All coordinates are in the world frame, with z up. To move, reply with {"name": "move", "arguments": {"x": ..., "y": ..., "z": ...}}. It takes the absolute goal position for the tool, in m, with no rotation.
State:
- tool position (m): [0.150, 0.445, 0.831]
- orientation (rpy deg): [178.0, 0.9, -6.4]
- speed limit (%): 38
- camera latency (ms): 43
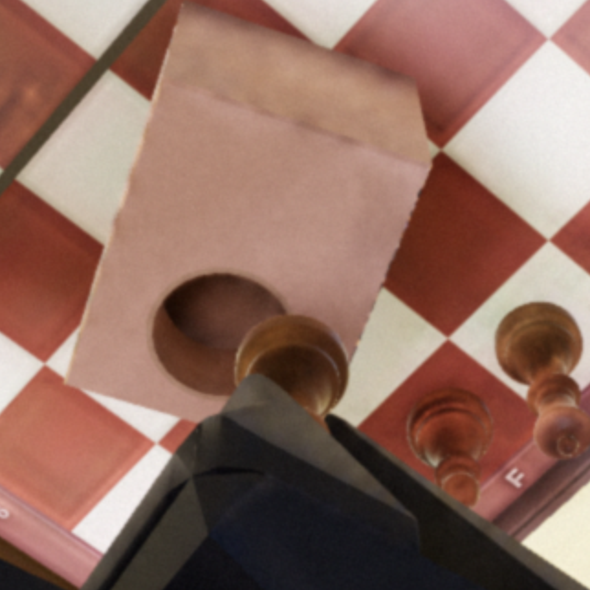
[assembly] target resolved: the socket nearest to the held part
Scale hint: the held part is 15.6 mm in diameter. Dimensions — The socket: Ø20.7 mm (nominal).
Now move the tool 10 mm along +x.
{"name": "move", "arguments": {"x": 0.160, "y": 0.445, "z": 0.831}}
